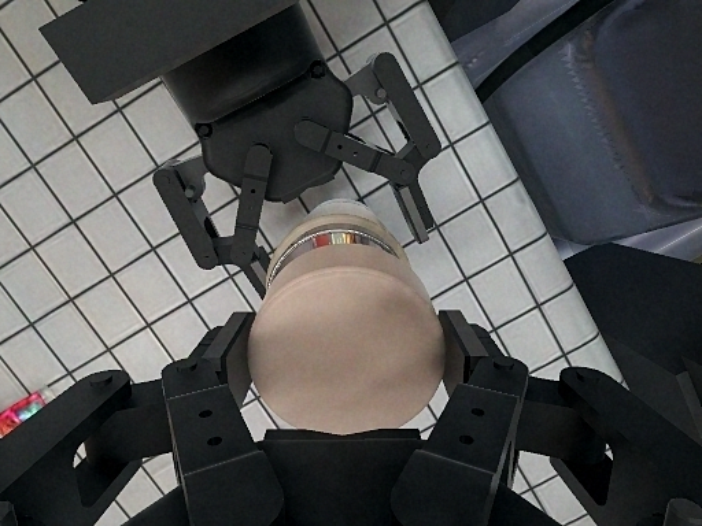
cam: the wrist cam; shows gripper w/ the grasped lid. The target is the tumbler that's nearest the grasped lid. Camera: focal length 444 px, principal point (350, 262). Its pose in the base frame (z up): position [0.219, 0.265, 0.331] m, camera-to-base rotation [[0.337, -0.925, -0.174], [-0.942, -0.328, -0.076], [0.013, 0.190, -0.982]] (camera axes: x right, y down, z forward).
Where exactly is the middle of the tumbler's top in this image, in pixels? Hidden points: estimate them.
(339, 301)
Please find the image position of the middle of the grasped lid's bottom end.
(347, 324)
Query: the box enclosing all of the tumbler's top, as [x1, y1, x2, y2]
[265, 227, 412, 370]
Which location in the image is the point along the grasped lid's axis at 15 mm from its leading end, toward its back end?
(346, 345)
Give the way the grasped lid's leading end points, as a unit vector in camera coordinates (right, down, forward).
[0.00, -0.34, 0.94]
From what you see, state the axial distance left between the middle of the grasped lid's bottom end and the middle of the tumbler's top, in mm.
7.8
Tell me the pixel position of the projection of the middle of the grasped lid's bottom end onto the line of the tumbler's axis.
(339, 307)
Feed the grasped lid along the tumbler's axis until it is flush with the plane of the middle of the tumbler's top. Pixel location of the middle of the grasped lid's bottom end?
(347, 318)
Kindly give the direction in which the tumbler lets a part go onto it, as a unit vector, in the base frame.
[0.00, 0.00, -1.00]
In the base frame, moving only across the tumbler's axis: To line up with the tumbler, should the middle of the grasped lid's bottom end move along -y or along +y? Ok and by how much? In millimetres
5.1 mm +y
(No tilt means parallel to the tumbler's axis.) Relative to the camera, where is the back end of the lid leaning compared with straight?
Away from the camera
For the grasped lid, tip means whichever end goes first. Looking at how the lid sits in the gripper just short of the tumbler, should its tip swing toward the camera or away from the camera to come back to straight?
Its tip should swing 9° away from the camera.
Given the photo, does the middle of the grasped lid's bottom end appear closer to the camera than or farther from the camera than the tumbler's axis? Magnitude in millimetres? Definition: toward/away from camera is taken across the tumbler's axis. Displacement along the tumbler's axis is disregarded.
6.8 mm farther
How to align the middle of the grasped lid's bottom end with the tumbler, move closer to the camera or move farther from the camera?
Closer
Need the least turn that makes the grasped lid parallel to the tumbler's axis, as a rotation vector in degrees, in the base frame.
[-2, 9, 0]
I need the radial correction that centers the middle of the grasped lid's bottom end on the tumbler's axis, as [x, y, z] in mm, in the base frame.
[5.4, 5.1, 0.0]
